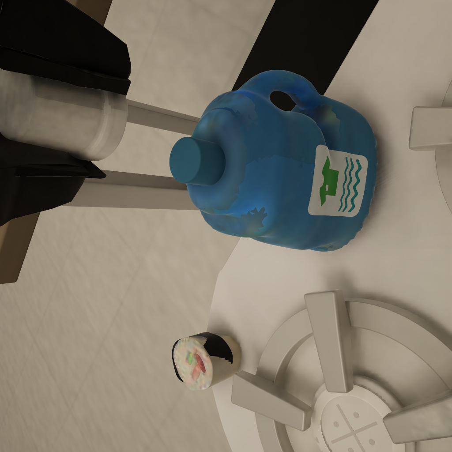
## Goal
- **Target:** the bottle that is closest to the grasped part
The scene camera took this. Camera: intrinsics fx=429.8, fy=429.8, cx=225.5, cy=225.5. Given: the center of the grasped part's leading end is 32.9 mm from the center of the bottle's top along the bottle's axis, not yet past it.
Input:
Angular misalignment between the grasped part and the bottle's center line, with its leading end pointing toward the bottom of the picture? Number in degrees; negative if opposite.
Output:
-1
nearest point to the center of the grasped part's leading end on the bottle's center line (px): (96, 146)
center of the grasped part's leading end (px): (97, 115)
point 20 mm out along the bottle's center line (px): (134, 152)
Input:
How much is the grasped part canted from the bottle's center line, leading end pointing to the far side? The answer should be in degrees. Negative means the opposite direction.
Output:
+6
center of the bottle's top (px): (183, 159)
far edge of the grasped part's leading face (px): (71, 111)
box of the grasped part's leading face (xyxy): [70, 68, 128, 161]
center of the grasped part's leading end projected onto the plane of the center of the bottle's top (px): (185, 134)
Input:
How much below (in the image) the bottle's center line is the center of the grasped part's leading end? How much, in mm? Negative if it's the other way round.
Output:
-8
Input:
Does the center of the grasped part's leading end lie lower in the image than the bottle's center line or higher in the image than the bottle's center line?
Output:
higher
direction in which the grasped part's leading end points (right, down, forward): [0.59, -0.04, 0.81]
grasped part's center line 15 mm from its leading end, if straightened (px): (44, 103)
